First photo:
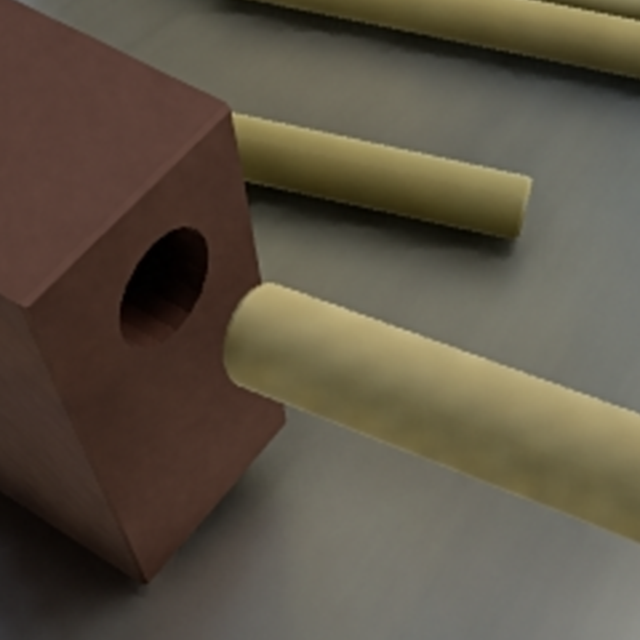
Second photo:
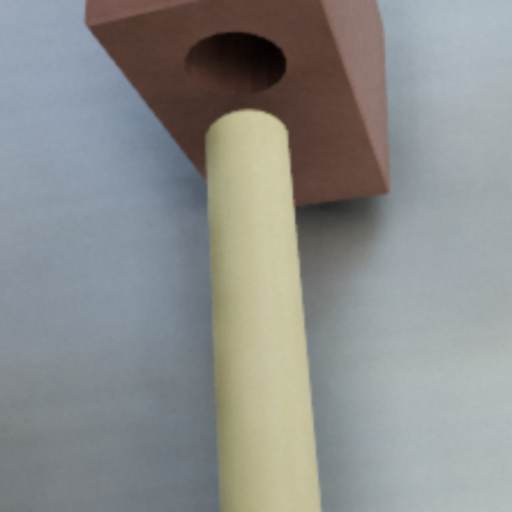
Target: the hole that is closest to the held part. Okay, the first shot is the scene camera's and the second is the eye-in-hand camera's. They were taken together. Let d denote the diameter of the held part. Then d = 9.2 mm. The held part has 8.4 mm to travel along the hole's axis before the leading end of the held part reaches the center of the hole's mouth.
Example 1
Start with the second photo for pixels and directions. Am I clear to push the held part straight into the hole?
Not yet. Tilt the held part's tail end 4 degrees left and 7 degrees farther from the camera, pivoting on its leading end. Move the held part 1.3 mm left. Then guide it straight in.
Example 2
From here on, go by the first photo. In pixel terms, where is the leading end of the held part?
(250, 332)
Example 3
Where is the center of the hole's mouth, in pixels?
(165, 289)
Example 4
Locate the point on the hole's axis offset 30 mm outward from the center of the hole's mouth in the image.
(457, 452)
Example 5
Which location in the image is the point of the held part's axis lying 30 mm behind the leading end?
(574, 454)
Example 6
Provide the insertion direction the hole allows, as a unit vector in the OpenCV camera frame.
[-0.82, -0.47, 0.31]
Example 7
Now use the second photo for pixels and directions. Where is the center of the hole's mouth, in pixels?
(235, 65)
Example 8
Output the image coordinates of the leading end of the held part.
(245, 134)
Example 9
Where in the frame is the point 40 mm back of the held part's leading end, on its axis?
(268, 487)
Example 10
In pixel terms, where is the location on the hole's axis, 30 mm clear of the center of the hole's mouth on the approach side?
(229, 315)
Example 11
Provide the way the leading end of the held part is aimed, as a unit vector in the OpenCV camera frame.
[-0.04, -0.91, 0.41]
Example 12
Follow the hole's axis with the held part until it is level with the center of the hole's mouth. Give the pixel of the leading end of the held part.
(247, 69)
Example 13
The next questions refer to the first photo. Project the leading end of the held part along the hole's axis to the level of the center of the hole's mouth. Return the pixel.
(175, 290)
